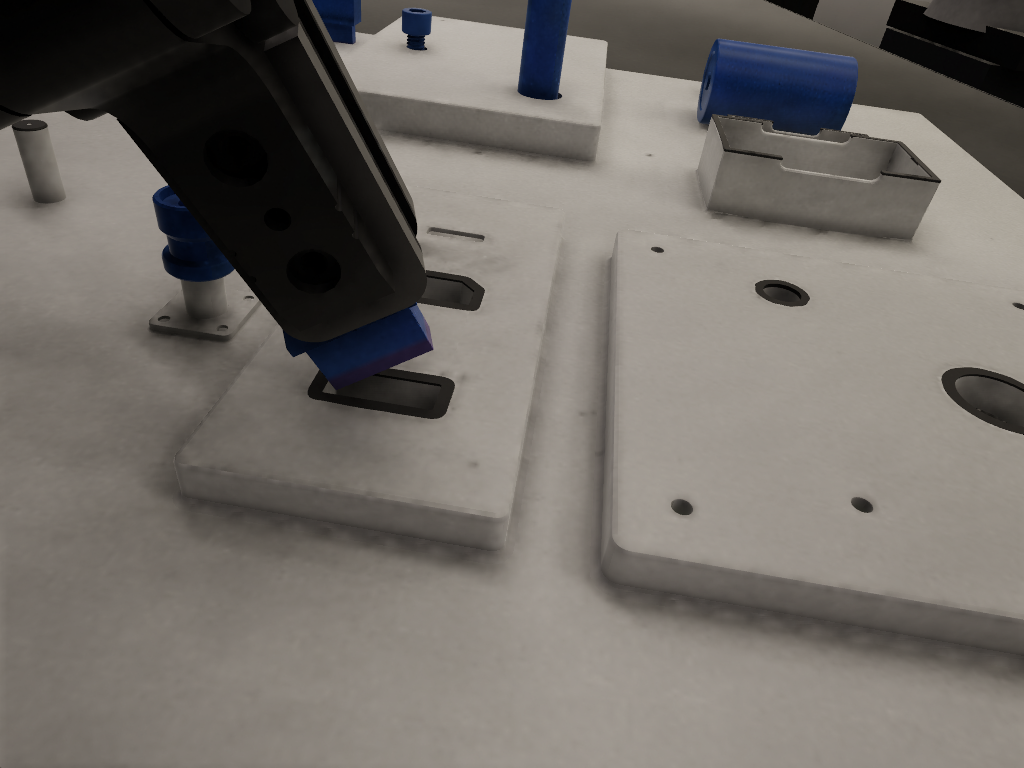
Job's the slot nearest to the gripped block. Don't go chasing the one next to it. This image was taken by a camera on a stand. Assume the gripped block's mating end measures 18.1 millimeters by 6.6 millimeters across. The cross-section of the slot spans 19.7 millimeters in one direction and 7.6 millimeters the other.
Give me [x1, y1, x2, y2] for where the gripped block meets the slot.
[290, 280, 500, 490]
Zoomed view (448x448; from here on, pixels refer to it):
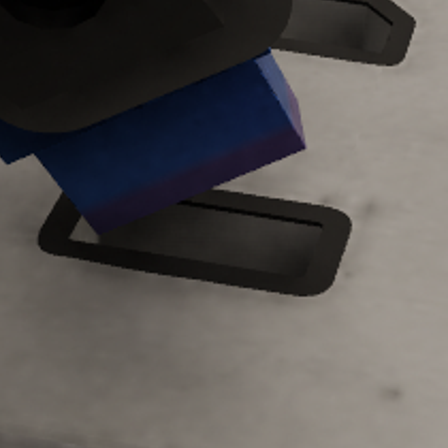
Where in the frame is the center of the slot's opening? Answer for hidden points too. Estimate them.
(197, 230)
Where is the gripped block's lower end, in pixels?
(199, 167)
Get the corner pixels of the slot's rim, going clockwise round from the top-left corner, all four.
(95, 185), (325, 222), (305, 279), (64, 239)
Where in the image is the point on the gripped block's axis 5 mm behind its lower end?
(169, 123)
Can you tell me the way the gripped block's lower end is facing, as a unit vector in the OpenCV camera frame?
[0.34, 0.67, 0.66]
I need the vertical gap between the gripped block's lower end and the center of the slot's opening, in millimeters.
6.1 mm
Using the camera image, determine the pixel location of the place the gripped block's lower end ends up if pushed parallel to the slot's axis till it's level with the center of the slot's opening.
(200, 228)
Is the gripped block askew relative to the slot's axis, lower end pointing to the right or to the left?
Right
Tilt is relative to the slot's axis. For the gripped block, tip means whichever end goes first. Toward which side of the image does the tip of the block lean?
Right
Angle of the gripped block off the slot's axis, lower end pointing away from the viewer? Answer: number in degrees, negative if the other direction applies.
3.8
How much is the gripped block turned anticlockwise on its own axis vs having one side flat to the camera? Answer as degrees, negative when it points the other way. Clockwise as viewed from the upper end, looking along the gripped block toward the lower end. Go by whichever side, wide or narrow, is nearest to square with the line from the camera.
-16.8
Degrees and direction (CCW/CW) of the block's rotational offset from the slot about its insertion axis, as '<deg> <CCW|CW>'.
18.3 CCW
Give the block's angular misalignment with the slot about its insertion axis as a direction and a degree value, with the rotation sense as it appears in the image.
anticlockwise 18.3 deg
